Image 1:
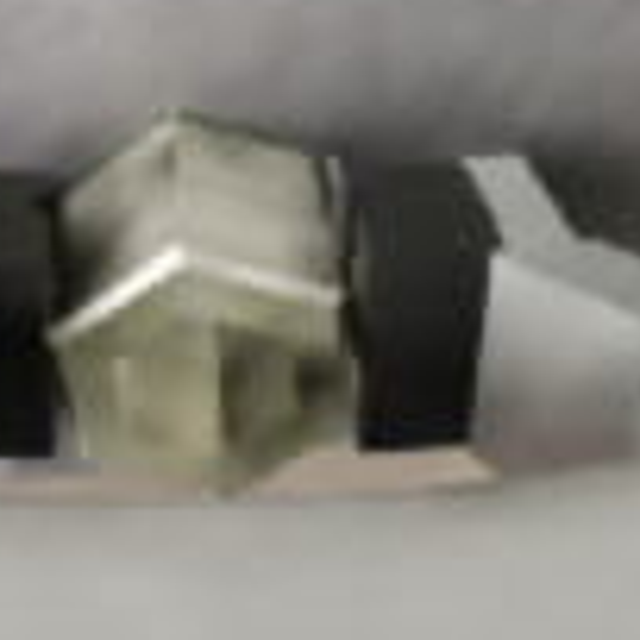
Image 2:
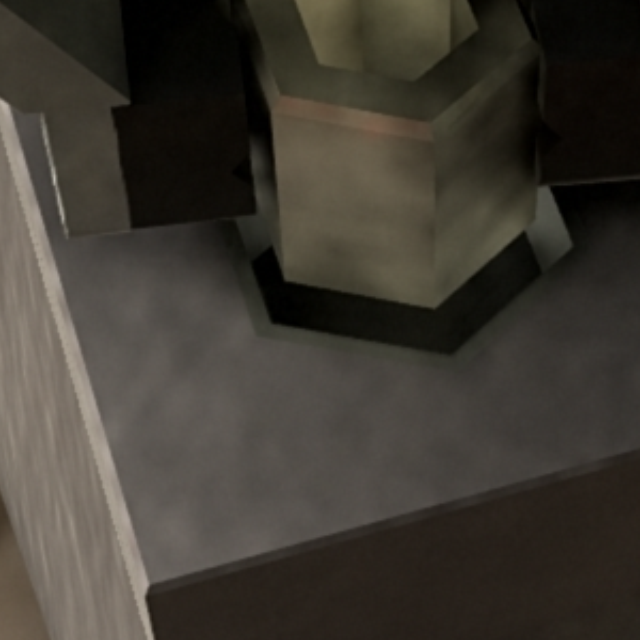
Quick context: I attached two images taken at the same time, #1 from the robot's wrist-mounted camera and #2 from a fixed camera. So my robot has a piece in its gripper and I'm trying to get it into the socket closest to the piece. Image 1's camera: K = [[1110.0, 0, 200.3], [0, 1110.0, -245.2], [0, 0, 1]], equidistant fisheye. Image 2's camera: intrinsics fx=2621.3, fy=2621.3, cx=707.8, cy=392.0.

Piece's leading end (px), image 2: (390, 192)
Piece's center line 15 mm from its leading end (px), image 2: (387, 72)
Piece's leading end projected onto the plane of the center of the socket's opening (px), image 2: (390, 196)
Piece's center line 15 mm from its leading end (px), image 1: (204, 333)
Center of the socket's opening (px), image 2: (398, 214)
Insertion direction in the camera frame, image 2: [-0.08, 0.52, 0.85]
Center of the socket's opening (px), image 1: (204, 248)
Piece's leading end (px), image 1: (200, 234)
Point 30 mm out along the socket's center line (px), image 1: (212, 486)
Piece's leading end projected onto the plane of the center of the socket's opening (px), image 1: (200, 230)
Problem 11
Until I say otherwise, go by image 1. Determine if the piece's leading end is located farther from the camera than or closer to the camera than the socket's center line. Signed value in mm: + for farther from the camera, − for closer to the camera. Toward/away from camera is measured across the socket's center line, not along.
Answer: -1.9
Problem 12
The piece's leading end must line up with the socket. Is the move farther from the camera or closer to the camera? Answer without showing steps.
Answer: Farther
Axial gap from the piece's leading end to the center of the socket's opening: 0.6 mm
